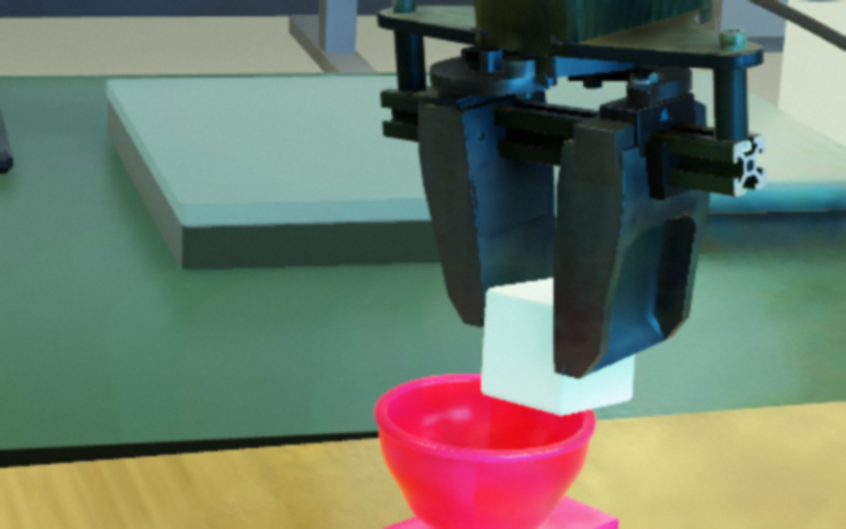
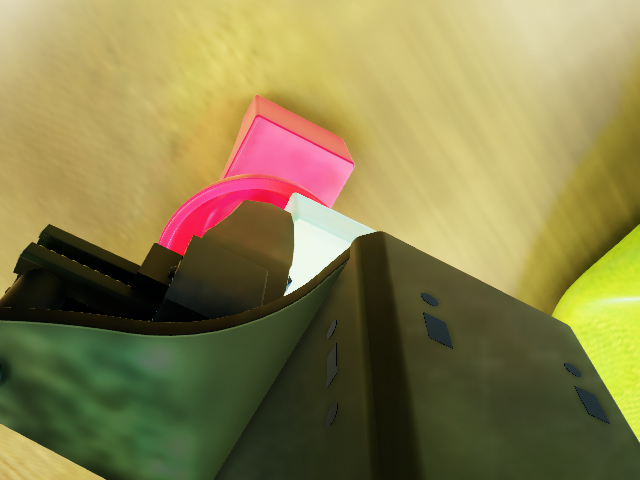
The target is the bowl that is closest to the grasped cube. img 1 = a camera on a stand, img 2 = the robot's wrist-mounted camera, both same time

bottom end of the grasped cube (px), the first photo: [556, 397]
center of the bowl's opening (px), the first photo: [485, 411]
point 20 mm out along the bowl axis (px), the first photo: [490, 323]
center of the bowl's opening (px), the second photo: [255, 274]
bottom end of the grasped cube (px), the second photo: [315, 256]
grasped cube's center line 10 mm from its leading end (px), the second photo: [317, 270]
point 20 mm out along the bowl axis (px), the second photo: [256, 316]
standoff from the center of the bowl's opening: 3.4 mm
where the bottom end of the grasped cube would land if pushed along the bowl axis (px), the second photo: [314, 250]
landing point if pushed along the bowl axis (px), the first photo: [555, 412]
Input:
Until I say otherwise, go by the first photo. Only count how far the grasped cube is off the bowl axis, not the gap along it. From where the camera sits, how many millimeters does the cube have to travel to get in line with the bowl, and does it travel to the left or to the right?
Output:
14.8 mm, to the left
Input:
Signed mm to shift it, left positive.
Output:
14.8 mm
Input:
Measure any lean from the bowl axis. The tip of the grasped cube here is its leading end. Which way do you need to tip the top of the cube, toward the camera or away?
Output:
toward
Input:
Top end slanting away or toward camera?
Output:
away
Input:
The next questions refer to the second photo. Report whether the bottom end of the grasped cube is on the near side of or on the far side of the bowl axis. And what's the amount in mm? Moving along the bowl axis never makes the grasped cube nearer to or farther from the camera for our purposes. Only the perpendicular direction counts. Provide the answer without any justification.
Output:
near side, 4.4 mm
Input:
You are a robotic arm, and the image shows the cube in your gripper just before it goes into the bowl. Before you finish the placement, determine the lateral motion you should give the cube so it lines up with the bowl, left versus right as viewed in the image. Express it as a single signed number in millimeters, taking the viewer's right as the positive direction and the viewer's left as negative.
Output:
-14.3 mm
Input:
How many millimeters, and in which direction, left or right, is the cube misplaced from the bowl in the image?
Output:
14.3 mm, right
